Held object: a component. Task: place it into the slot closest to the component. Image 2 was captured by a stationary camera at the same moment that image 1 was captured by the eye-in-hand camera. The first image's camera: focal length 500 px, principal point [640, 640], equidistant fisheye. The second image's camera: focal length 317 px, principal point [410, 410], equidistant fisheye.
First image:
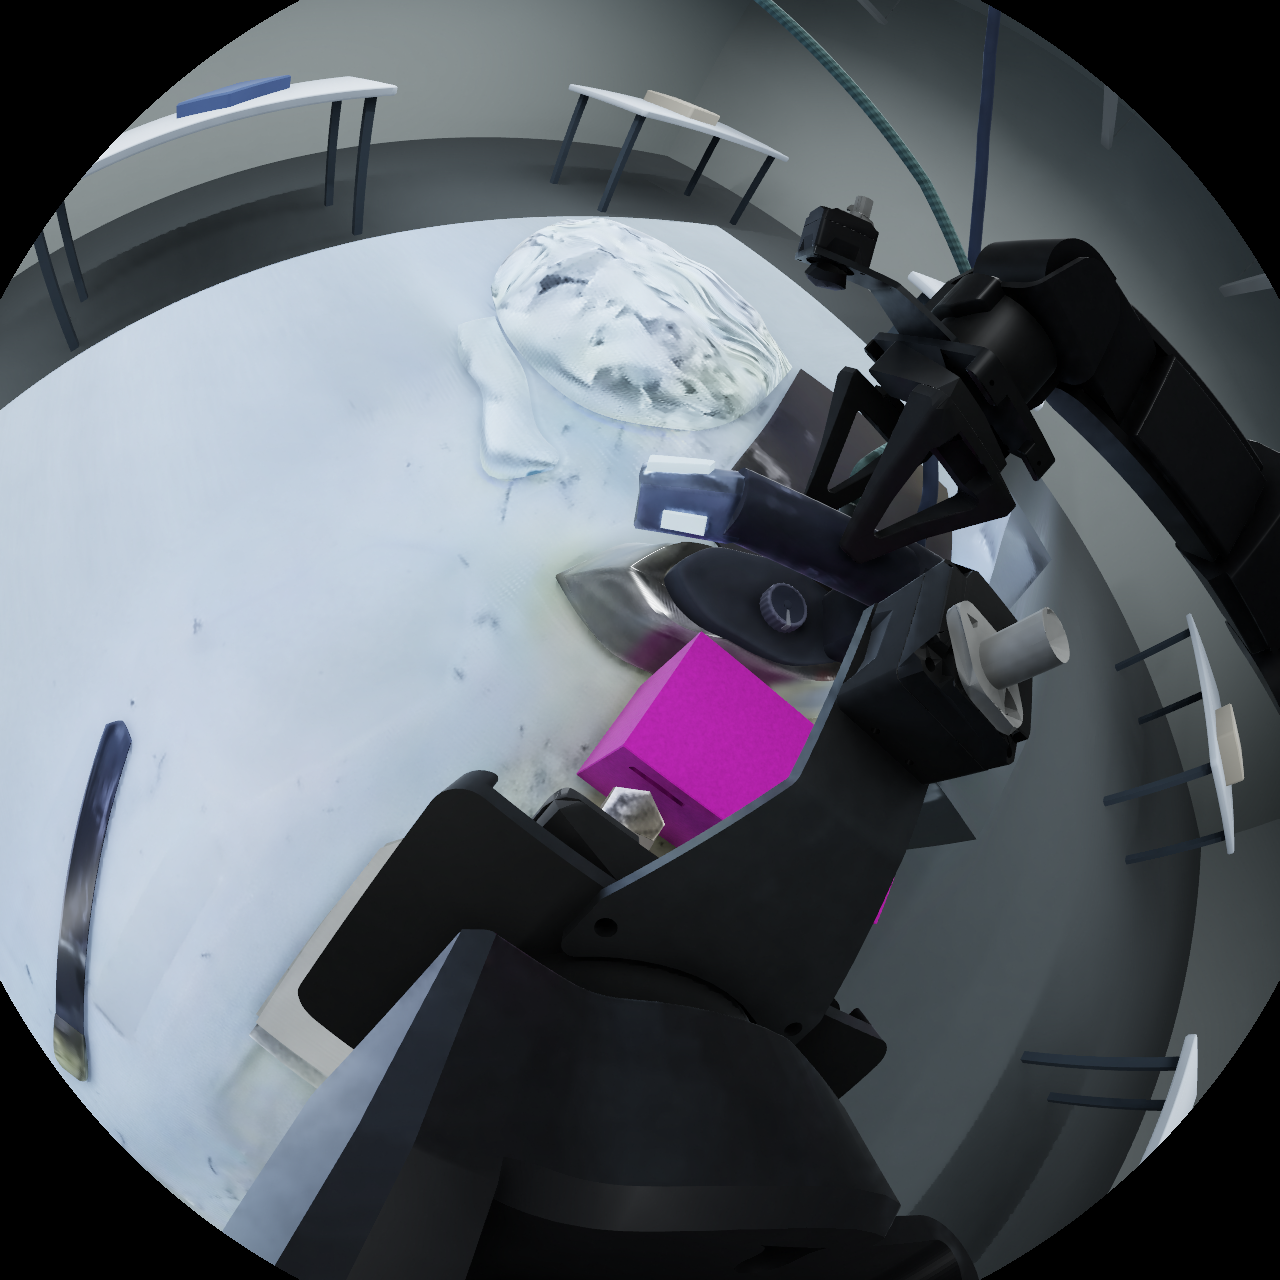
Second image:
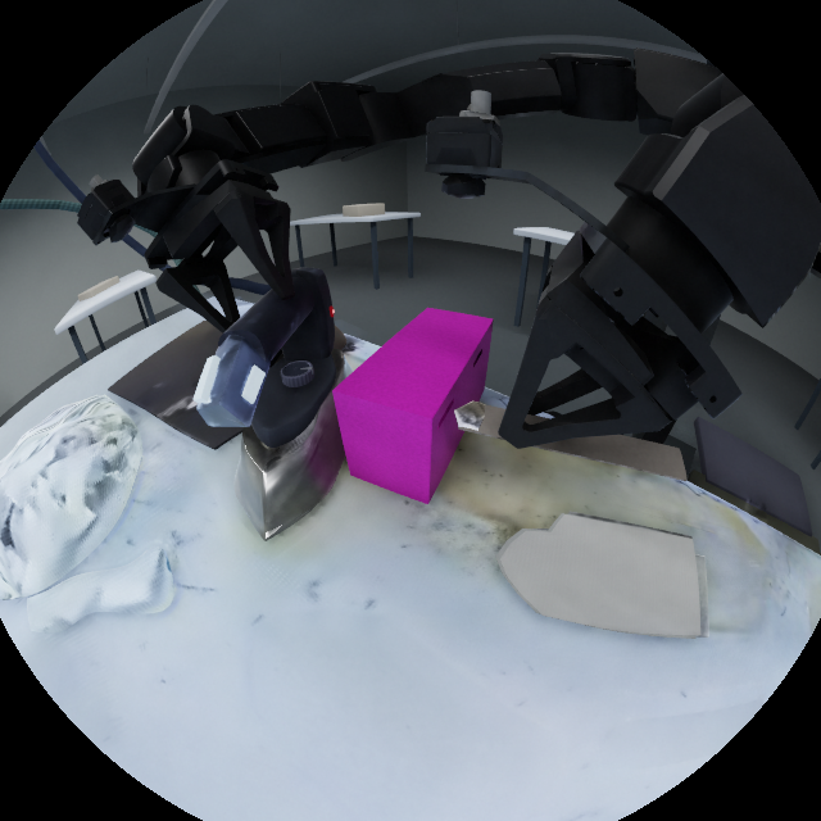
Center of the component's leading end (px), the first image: [648, 791]
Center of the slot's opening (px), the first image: [657, 786]
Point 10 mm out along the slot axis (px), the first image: [644, 806]
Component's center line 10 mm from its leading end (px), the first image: [635, 812]
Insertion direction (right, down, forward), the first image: [0.52, -0.68, 0.52]
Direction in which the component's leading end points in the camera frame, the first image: [0.50, -0.65, 0.57]
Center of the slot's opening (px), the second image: [446, 412]
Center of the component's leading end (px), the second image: [454, 411]
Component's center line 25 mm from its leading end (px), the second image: [497, 421]
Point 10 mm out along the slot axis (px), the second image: [462, 416]
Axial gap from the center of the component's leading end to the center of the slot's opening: 5.6 mm
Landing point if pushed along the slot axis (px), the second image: [444, 409]
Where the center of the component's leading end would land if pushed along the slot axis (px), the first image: [656, 780]
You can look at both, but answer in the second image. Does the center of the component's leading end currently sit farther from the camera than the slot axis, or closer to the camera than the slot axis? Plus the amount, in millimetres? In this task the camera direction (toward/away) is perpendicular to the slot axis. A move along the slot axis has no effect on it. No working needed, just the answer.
5.6 mm closer
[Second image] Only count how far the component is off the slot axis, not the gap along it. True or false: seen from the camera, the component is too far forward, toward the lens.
True
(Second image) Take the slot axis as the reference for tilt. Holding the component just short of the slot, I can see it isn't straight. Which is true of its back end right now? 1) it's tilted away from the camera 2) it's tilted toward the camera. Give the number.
2
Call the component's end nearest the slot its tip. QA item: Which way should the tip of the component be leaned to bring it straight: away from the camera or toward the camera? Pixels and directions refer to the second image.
The tip should be leaned 2° toward the camera.
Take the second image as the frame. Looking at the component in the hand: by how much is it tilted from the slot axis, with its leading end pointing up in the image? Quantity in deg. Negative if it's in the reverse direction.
-2
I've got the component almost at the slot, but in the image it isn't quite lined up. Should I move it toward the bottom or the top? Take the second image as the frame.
bottom
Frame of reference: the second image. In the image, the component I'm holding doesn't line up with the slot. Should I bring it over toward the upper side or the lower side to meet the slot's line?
lower
